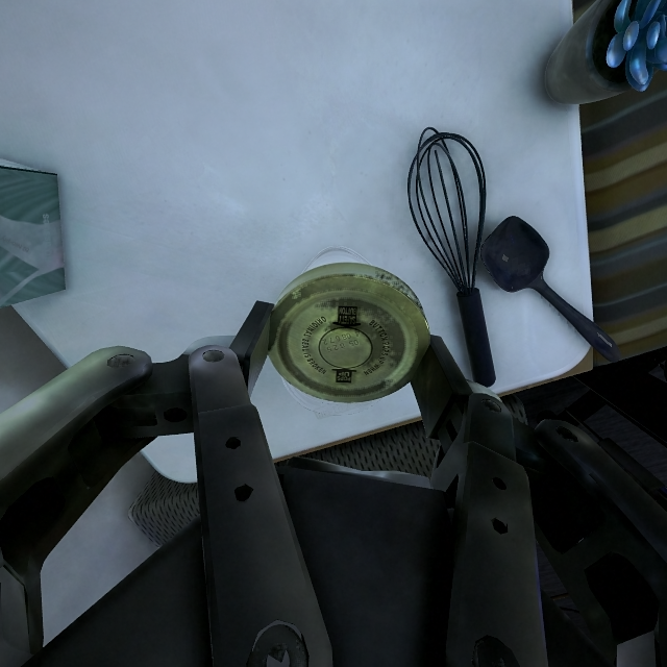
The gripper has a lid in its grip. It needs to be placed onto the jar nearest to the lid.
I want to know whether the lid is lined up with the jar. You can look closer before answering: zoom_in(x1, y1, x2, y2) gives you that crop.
zoom_in(170, 100, 560, 490)
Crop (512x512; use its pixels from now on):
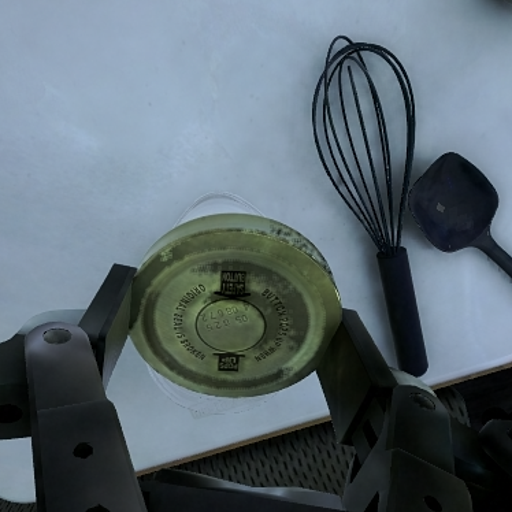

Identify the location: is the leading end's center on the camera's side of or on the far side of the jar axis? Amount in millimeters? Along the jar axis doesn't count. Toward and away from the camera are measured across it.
camera's side, 26 mm

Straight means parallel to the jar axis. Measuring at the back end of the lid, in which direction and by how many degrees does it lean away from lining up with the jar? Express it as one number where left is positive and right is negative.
+1.7°

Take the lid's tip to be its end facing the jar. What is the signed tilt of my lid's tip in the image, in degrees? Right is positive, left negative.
1.7°

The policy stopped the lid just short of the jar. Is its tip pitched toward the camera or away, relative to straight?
Its tip is pitched toward the camera.

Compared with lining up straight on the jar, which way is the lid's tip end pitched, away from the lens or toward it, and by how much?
Toward the lens, 13.7°
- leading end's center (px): (232, 307)
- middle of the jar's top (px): (218, 354)
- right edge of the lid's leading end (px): (334, 310)
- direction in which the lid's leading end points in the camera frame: [0.06, -0.60, 0.80]
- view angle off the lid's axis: 36.9°
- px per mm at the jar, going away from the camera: 2.2
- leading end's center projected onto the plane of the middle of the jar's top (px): (231, 292)
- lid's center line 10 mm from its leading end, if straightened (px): (232, 320)
